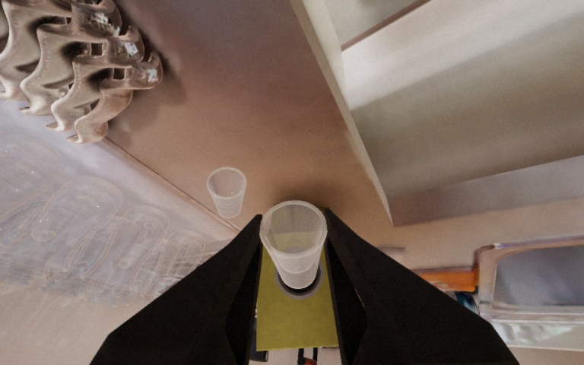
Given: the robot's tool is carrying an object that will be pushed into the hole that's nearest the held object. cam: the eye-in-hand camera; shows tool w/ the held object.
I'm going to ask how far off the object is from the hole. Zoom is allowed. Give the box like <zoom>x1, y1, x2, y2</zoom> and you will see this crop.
<zoom>230, 210, 350, 330</zoom>
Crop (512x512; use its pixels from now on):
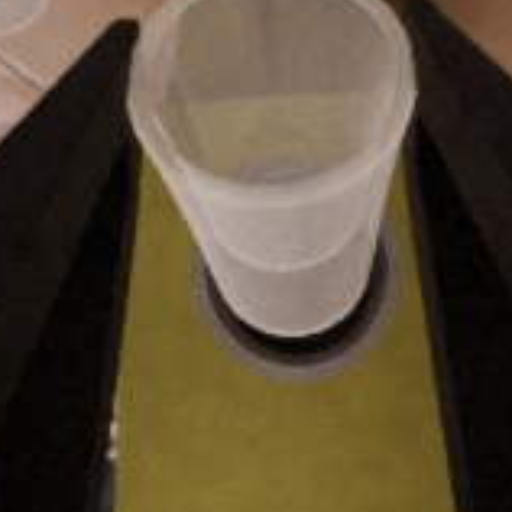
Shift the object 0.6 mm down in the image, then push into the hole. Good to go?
Not yet. Tilt the object's tail end 21 degrees down in the image, pivoting on its leading end. Then make that move, and slide it straight in.
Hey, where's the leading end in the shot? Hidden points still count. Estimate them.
x=292, y=255
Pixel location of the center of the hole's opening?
x=295, y=262
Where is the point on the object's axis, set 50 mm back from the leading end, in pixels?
x=270, y=69
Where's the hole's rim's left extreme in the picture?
x=204, y=262
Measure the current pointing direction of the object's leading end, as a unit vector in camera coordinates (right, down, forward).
[0.07, 0.72, 0.69]
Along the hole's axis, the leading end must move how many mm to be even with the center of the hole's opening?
Hard to tell from nearly end-on: probably 0 to 15 mm. A look from the side would settle it.
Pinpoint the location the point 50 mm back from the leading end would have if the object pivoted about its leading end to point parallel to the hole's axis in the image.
x=286, y=234
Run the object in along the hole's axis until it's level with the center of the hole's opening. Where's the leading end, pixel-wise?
x=293, y=258
